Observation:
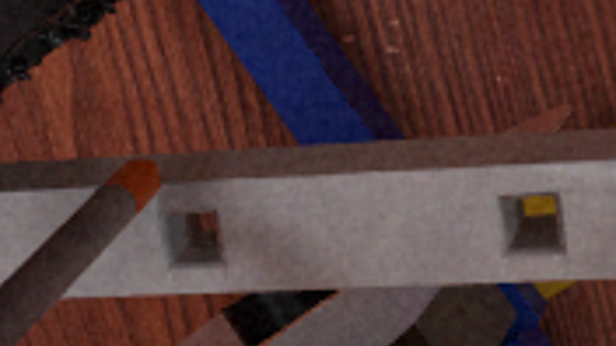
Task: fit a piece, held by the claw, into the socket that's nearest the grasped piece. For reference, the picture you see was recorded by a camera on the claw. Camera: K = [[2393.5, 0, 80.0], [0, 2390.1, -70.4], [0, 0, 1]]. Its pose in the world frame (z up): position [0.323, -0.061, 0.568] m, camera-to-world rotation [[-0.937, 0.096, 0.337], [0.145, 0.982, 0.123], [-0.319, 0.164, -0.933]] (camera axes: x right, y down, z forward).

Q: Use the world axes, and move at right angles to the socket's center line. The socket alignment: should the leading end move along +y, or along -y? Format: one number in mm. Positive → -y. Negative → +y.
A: -9
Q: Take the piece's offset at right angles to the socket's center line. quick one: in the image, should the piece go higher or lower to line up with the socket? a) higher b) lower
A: b
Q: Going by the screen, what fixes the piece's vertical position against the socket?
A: Bring it lower
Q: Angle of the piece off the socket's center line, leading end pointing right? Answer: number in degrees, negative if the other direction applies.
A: -1
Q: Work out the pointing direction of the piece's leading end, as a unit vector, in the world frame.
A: [0.01, -0.03, -1.00]
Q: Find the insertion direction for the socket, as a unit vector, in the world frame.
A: [0.00, 0.00, -1.00]
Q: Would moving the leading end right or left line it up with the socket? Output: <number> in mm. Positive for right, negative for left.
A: 5
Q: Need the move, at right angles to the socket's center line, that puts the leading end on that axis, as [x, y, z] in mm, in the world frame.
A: [-3.8, 8.9, 0.0]
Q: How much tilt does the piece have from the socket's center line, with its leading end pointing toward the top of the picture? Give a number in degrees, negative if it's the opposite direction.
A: 1
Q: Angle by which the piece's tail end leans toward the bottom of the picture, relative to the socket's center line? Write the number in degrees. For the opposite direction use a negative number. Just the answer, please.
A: 1
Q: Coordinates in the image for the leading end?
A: (148, 170)
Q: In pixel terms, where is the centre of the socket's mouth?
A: (192, 239)
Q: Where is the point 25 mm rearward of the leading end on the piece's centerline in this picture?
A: (85, 235)
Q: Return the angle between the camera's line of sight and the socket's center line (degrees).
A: 23 degrees
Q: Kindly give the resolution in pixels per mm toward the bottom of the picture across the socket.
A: 8.1
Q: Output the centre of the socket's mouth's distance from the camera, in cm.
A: 28.6 cm
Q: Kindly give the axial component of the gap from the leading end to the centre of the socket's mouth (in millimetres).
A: 1 mm
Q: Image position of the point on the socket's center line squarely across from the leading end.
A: (190, 241)
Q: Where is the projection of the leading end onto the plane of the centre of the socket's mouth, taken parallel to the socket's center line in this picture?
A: (150, 168)
